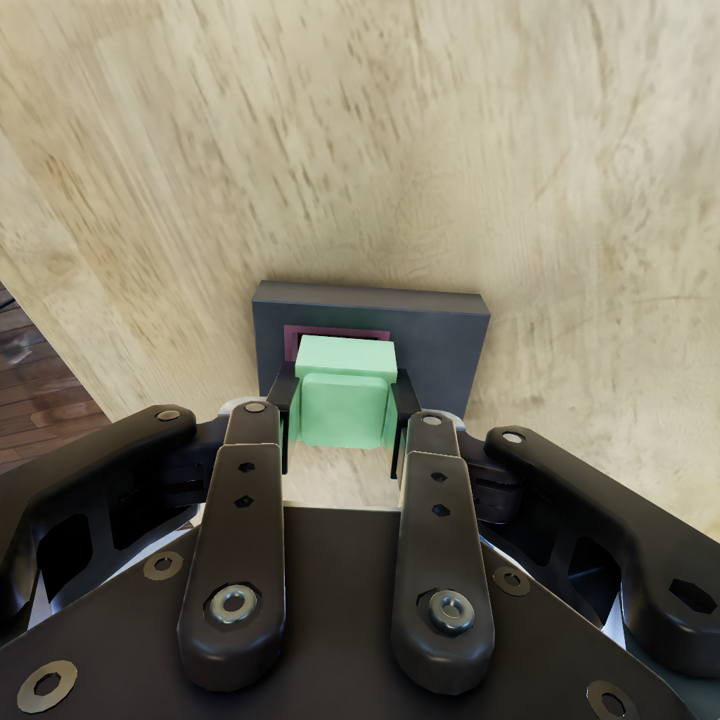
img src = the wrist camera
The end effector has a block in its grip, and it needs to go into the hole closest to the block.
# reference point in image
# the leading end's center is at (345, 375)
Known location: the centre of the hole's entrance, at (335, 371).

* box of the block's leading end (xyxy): [301, 334, 393, 411]
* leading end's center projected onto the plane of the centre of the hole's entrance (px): (345, 365)
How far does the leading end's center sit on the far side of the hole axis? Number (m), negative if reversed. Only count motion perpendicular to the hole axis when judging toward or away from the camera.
-0.0033
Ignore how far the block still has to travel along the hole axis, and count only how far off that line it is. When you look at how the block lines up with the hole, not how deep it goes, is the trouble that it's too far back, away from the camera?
No
